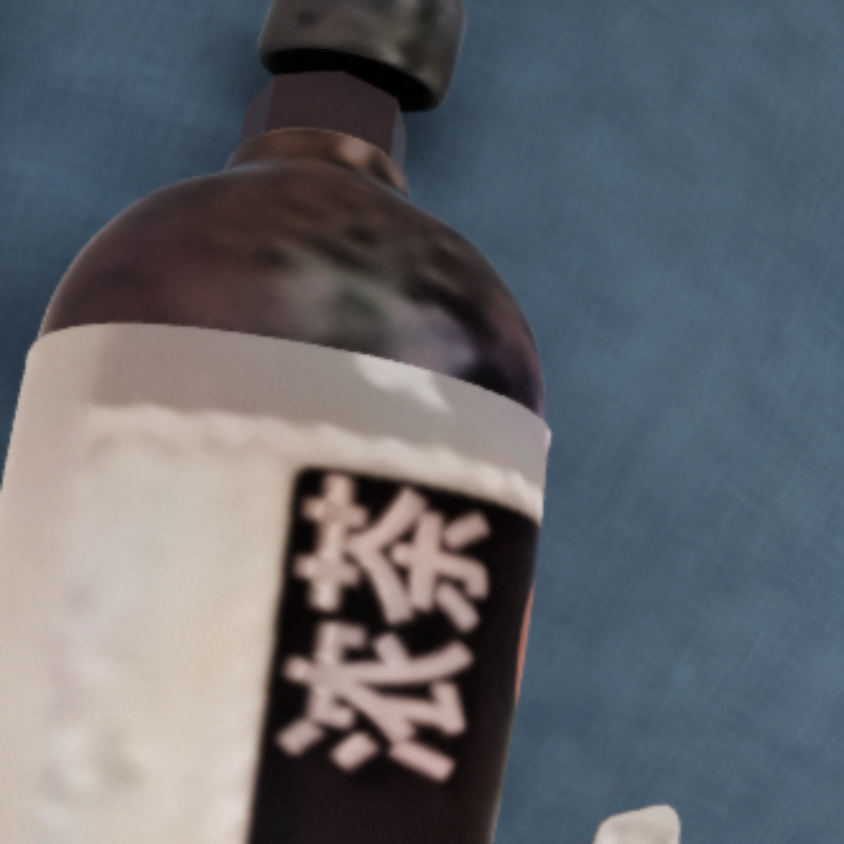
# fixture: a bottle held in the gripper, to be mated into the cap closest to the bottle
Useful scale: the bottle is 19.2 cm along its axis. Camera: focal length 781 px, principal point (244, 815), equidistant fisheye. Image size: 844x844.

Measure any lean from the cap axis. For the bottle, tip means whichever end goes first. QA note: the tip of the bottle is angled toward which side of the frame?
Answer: Left

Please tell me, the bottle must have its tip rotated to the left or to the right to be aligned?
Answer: To the right.

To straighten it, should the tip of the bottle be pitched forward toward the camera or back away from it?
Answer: The tip should be pitched forward toward the camera.

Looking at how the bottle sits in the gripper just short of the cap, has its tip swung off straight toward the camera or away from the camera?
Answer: Its tip has swung 24.0° away from the camera.

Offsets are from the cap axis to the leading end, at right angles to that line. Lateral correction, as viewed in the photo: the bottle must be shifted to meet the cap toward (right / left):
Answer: Right

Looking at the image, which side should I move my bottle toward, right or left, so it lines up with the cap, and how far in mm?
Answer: Right, 2 mm
